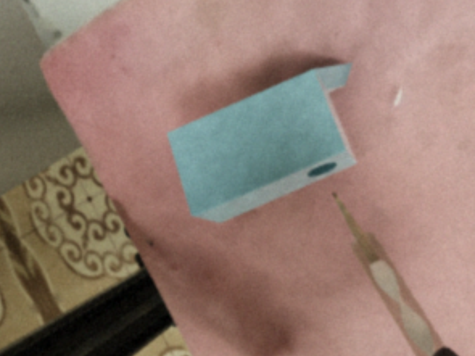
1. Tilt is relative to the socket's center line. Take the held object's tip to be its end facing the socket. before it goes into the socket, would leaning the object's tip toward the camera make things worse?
no

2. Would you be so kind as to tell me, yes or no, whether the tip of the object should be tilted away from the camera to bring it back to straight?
No

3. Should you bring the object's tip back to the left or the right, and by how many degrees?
The right, 9°
